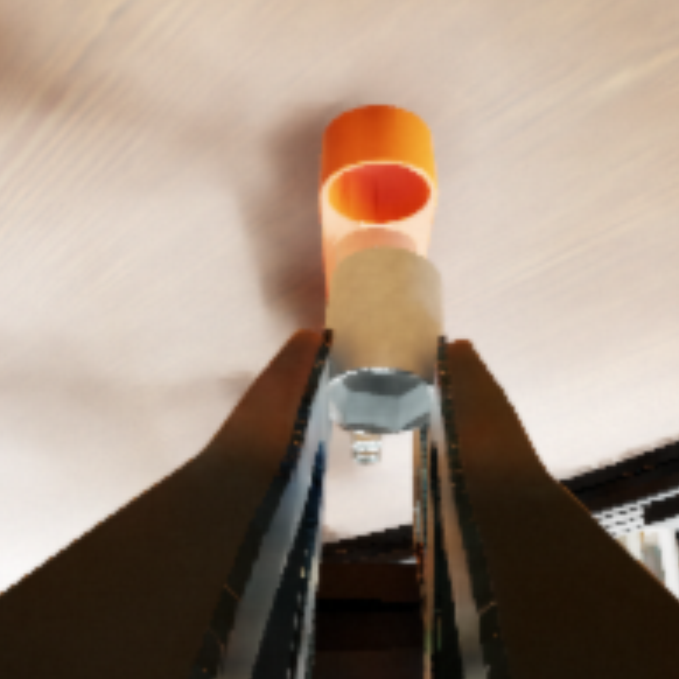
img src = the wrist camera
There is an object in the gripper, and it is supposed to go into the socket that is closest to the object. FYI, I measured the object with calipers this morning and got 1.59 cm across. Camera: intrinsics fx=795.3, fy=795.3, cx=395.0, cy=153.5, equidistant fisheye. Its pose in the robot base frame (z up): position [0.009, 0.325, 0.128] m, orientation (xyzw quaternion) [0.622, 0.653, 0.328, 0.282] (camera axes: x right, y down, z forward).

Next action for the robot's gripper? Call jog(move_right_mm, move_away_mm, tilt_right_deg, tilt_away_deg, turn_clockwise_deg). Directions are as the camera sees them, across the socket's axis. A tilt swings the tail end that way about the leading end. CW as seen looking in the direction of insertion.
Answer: jog(-0.6, 3.4, 3, 14, 0)

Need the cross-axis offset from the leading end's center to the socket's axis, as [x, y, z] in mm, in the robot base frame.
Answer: [3.4, -0.4, 0.0]

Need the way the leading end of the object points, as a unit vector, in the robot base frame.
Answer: [0.23, 0.08, -0.97]

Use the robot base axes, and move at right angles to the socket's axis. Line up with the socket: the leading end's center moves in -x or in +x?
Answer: +x

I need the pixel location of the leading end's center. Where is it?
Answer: (386, 283)

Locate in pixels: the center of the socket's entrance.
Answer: (378, 195)

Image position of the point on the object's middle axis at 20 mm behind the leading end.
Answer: (381, 400)

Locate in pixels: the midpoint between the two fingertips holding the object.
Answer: (383, 374)

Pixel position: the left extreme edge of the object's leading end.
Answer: (330, 283)

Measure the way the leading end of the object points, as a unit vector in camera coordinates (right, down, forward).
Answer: [0.02, -0.61, 0.79]
